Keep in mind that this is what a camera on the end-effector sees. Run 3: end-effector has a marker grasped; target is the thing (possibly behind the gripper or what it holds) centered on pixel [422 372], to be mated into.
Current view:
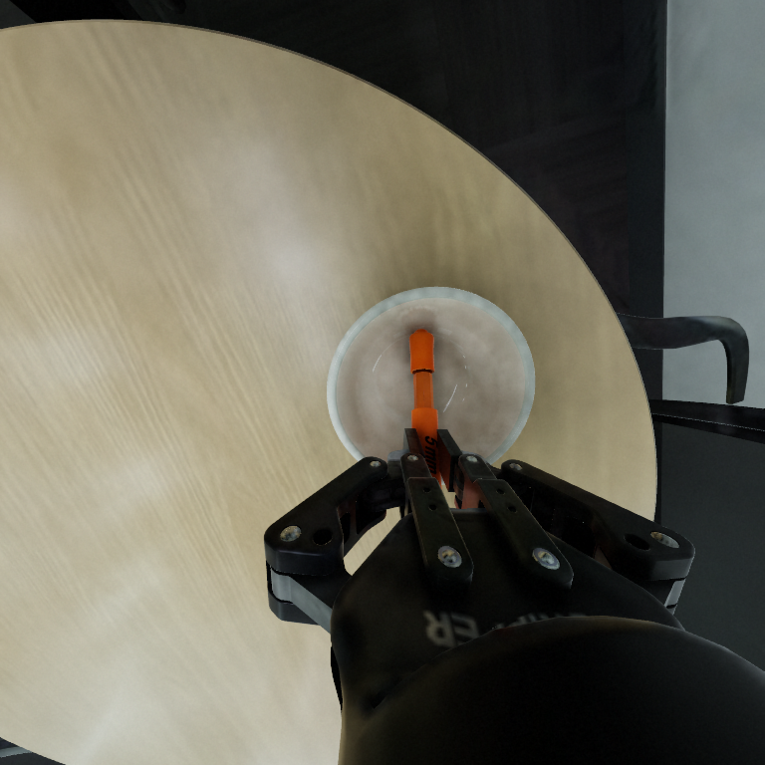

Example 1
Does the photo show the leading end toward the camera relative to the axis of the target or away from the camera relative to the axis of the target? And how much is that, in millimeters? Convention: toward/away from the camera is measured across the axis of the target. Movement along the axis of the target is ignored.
Can't tell exactly from this view: somewhere between 4.0 mm toward and 7.0 mm away. A closer look or another angle would help.
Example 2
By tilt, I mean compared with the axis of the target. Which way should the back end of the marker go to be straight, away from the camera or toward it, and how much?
Away from the camera, 6 degrees.
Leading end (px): (422, 375)
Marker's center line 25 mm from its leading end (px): (424, 408)
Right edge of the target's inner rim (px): (432, 371)
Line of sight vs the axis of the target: 73°
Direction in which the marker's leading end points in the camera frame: [0.03, -0.93, 0.36]
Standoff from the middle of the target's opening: 2.5 mm
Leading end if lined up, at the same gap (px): (422, 375)
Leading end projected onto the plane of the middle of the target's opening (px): (422, 371)
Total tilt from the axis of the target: 6°
